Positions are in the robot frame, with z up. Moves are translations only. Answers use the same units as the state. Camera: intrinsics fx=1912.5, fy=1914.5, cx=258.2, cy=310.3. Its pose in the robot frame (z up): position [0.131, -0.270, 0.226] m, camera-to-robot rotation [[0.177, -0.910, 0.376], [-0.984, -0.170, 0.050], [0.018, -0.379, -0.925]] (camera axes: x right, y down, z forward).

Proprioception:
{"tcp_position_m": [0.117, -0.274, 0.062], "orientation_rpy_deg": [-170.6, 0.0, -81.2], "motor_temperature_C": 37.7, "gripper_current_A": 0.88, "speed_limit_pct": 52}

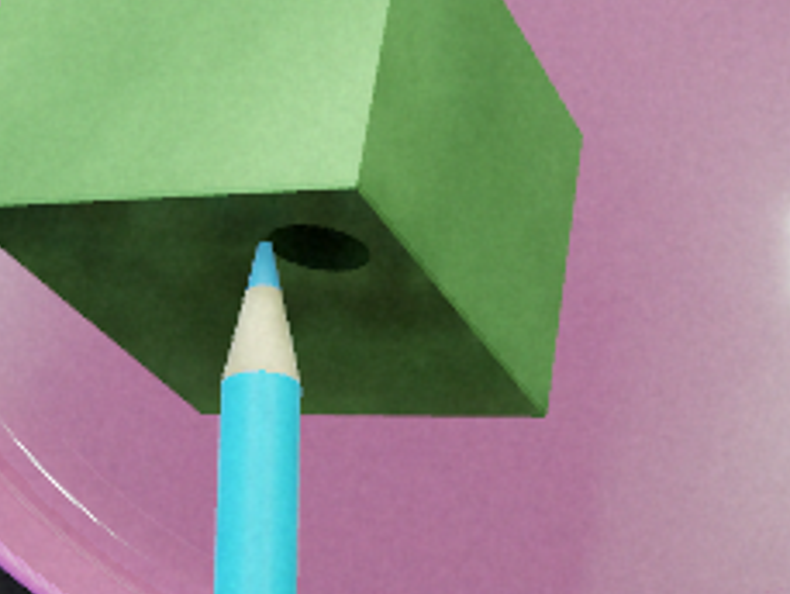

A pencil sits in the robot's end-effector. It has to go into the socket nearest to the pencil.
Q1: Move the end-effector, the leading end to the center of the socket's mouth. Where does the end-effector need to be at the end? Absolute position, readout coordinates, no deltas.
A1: [0.119, -0.279, 0.058]
